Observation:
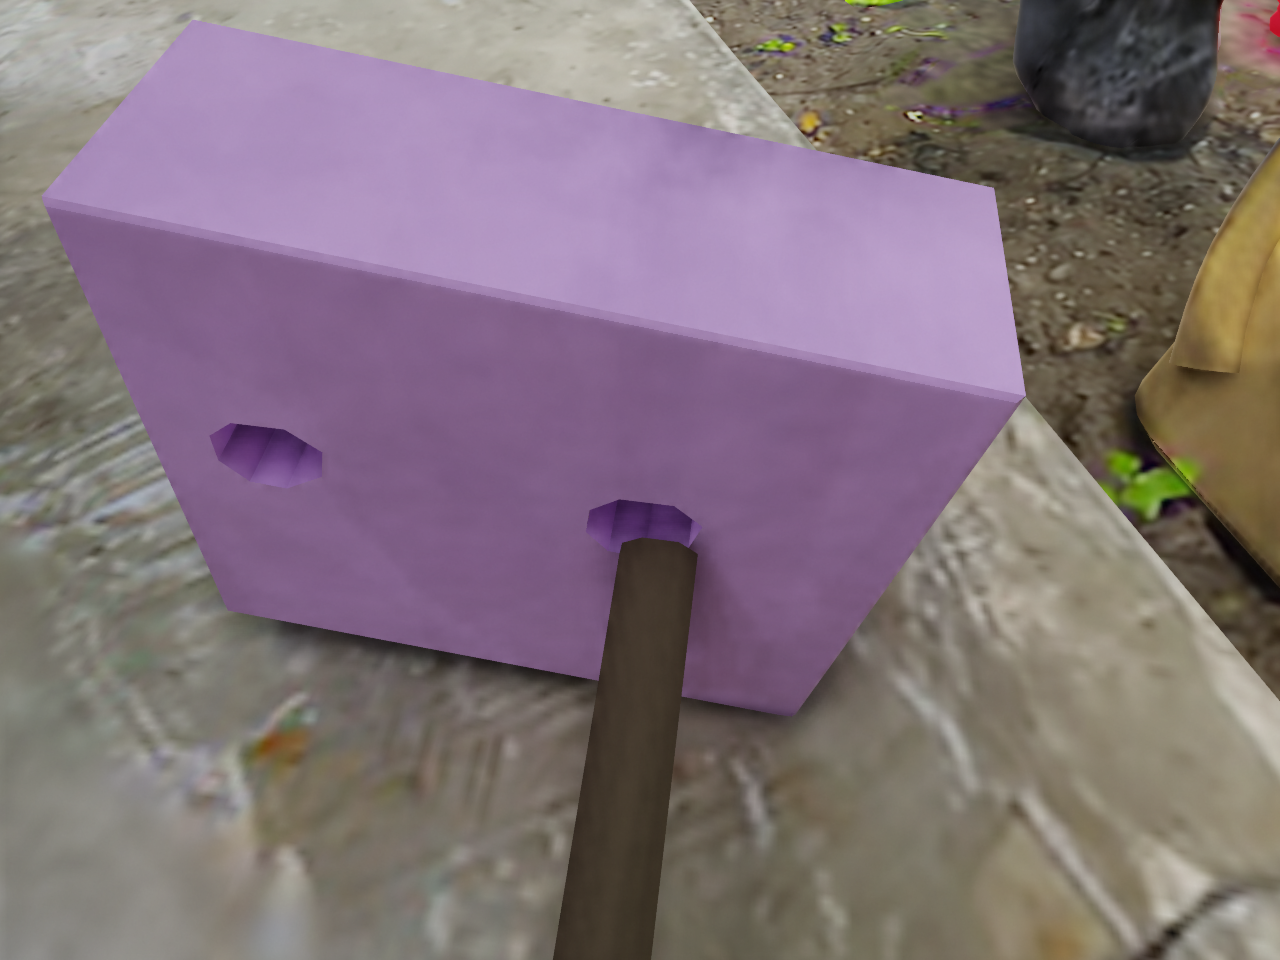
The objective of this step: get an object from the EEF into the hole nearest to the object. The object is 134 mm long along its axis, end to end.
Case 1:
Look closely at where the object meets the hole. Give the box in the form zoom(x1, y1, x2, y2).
zoom(490, 470, 870, 850)
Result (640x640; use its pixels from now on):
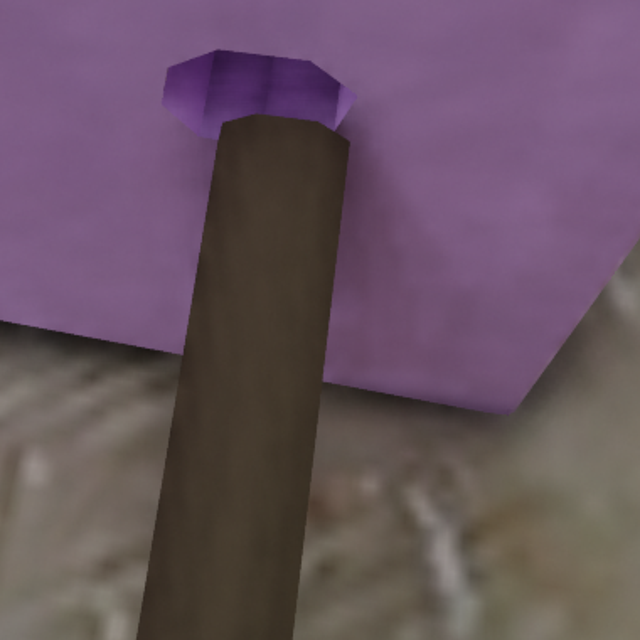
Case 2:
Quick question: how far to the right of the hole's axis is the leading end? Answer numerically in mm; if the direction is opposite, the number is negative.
2.8
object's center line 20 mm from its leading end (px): (253, 352)
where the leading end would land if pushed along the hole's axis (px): (286, 117)
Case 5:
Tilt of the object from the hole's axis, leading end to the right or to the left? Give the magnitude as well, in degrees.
0°
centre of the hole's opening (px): (257, 101)
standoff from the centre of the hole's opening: 2.7 mm
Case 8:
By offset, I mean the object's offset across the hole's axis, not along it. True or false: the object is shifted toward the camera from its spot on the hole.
False
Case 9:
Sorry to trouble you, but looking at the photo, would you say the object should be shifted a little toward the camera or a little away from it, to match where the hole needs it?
toward
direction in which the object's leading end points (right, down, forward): [0.13, -0.83, 0.55]
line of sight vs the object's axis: 61°
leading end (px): (282, 142)
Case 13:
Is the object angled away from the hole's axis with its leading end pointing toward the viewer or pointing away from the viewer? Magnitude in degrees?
4° toward
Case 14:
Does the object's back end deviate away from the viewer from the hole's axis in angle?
yes
